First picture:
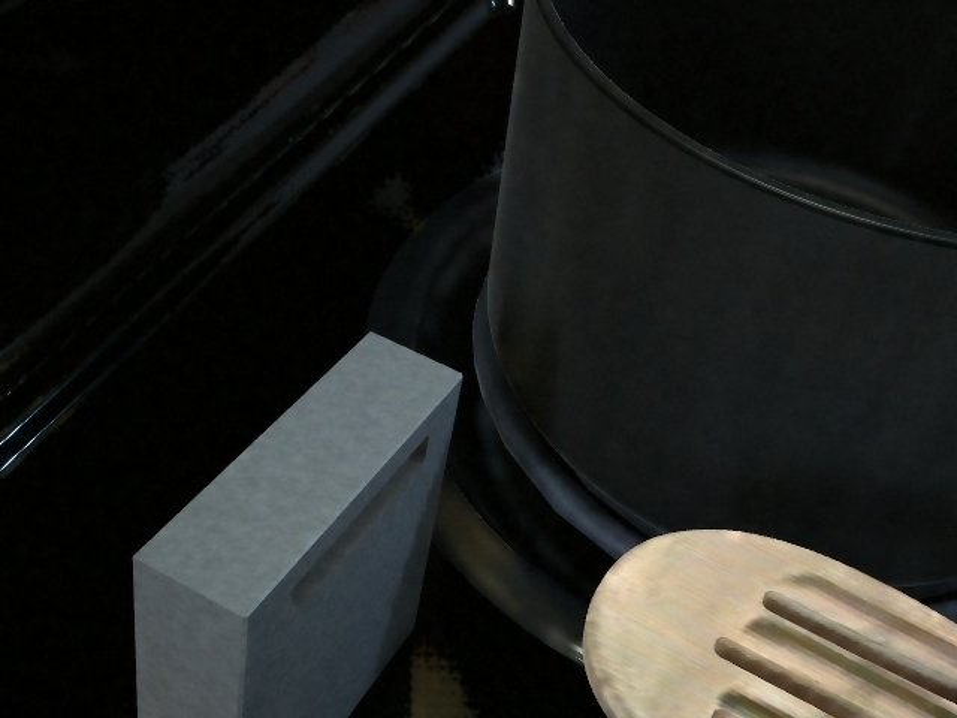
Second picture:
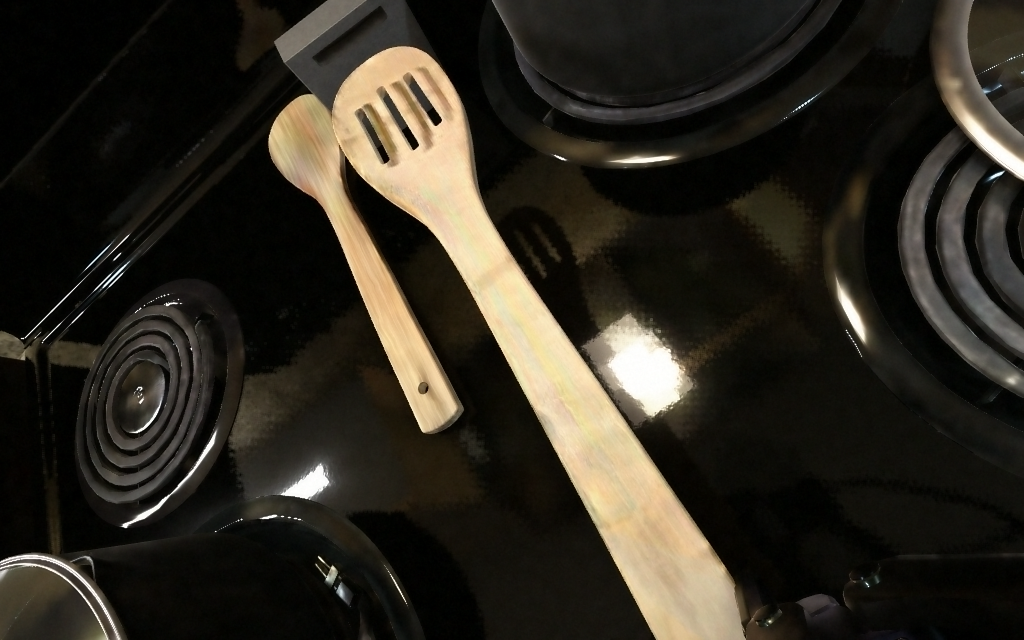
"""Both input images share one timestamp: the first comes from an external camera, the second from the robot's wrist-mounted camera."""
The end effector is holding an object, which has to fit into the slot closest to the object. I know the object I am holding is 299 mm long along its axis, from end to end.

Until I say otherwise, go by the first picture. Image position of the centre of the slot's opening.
(363, 524)

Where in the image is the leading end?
(597, 590)

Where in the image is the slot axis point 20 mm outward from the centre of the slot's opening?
(459, 573)

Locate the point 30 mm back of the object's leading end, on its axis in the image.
(767, 674)

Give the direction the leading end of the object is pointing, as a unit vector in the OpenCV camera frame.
[-0.88, -0.39, 0.28]

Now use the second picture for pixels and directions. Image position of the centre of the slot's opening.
(351, 38)

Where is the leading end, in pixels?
(367, 65)

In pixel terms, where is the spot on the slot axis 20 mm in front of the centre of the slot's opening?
(363, 58)

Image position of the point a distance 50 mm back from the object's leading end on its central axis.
(403, 126)

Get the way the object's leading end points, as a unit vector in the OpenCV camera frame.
[-0.45, -0.77, 0.45]

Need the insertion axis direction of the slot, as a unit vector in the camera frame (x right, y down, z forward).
[-0.46, -0.77, 0.44]

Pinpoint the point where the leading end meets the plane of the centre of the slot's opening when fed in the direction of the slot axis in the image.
(339, 20)

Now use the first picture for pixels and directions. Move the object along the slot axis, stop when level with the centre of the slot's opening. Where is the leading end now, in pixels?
(371, 477)

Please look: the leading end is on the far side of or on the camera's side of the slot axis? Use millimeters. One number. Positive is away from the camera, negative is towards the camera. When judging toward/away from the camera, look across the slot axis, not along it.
-8.0

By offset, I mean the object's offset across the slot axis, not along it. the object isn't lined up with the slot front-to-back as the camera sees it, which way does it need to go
back, away from the camera

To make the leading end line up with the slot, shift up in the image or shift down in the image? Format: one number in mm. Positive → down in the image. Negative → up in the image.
8.0

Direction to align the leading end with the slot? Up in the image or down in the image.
Down

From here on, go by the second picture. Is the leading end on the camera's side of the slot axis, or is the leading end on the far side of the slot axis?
Camera's side

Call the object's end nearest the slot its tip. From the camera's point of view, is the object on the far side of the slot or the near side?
The near side
